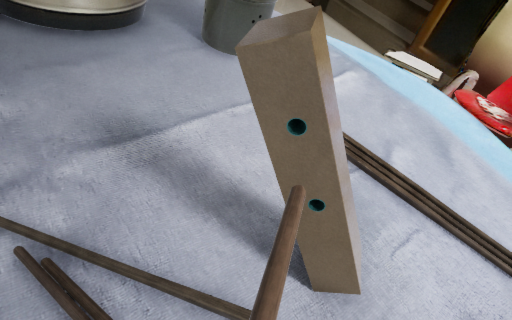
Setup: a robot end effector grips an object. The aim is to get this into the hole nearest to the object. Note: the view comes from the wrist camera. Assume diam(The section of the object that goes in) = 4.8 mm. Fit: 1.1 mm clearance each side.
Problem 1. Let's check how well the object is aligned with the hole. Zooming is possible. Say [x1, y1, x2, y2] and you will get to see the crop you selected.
[190, 70, 420, 300]
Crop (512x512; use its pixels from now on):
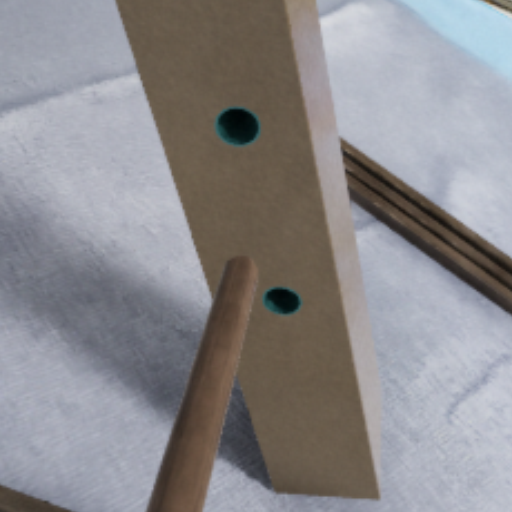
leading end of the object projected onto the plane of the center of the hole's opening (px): x=274, y=124
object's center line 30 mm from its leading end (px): x=189, y=457

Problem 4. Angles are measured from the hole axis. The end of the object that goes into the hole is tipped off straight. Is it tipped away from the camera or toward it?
away

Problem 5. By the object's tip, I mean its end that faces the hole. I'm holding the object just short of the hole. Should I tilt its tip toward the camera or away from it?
Toward the camera.
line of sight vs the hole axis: 33°
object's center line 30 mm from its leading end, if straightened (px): x=196, y=469
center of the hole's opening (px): x=237, y=126

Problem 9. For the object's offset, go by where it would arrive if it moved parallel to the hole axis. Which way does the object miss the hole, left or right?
right

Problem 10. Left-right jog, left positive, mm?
6 mm
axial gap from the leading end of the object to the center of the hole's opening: 35 mm
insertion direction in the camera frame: [0.25, -0.60, 0.76]
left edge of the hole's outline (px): x=217, y=121

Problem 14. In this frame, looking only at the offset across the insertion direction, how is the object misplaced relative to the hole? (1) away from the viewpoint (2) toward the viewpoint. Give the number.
2

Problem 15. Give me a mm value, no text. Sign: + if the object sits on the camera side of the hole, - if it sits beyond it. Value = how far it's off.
2
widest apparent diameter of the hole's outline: 42 px
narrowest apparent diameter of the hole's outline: 35 px
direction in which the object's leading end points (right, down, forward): [0.28, -0.55, 0.79]
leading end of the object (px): x=242, y=264
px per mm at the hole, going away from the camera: 5.0
